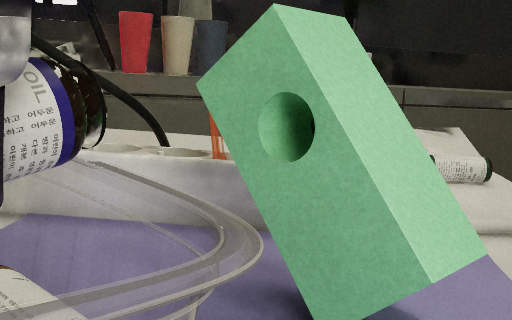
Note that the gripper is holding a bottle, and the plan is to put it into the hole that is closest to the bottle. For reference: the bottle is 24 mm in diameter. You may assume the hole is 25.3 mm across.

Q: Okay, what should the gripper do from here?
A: Swing the bottle's tail end 11° up in the image, pivoting on its leading end. Shift the bottle 8.5 mm down in the image and 12.5 mm farther from the camera. Then push it straight in.
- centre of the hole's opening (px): (285, 127)
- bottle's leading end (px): (85, 102)
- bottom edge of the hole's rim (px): (286, 162)
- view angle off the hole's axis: 37°
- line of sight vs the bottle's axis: 58°
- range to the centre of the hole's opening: 21.8 cm
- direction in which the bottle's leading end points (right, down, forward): [0.65, -0.27, 0.72]
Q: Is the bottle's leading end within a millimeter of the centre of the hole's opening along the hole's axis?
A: no
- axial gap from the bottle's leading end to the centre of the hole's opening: 91.6 mm
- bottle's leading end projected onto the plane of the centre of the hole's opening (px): (313, 102)
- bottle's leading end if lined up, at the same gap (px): (57, 139)
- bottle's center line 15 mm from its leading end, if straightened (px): (24, 102)
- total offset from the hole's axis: 15.1 mm
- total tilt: 11°
